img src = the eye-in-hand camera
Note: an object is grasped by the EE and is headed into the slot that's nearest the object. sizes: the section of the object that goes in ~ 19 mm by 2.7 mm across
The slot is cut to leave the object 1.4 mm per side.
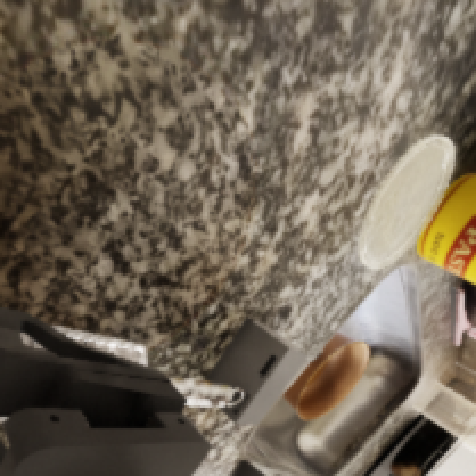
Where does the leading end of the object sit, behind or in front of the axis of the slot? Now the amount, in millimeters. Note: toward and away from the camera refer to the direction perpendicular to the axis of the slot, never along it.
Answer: Can't tell exactly from this view: probably between 5.0 mm in front and 5.0 mm behind. I'd look again from closer, or from another side.
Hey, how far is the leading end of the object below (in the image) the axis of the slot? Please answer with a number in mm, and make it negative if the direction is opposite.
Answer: -4.8
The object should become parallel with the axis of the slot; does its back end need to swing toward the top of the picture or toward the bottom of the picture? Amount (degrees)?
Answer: up, 1.3 degrees
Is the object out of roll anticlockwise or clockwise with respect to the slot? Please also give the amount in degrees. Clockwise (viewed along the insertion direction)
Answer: Unclear from this view: somewhere between 20.0 degrees clockwise and 8.0 degrees anticlockwise. I'd look again from closer, or from another side.
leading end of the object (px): (242, 397)
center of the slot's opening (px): (241, 403)
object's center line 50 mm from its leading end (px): (205, 393)
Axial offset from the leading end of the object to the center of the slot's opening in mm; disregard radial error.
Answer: Unclear at this size: roughly 0 to 30 mm. A closer look would settle it.
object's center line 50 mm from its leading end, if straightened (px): (208, 392)
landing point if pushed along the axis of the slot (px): (243, 398)
